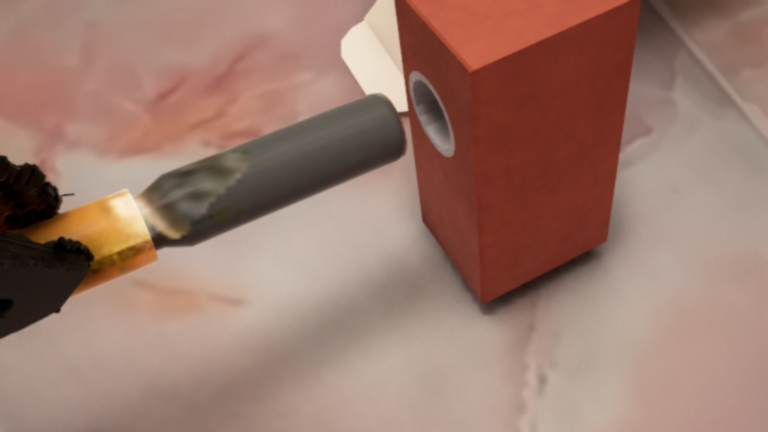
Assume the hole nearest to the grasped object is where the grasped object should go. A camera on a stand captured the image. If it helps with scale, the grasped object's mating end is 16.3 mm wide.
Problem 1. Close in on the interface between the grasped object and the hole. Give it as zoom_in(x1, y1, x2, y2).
zoom_in(130, 0, 500, 370)
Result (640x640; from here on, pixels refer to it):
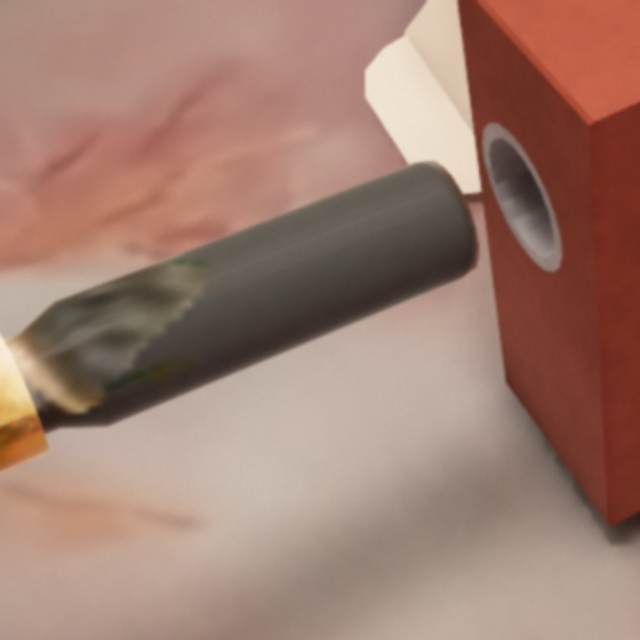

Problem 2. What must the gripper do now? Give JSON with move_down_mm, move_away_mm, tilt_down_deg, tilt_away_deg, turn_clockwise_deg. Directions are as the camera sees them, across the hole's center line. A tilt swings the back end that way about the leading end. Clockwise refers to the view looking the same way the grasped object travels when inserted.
{"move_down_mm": 1.7, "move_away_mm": 3.2, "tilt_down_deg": 2, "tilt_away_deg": 7, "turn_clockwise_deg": 0}
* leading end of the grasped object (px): (449, 216)
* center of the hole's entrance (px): (521, 198)
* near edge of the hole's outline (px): (540, 189)
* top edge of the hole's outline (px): (494, 137)
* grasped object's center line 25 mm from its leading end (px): (277, 285)
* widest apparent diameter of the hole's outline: 130 px
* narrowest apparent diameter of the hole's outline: 39 px
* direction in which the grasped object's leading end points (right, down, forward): [0.87, -0.38, 0.32]
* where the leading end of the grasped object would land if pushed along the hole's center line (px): (522, 183)
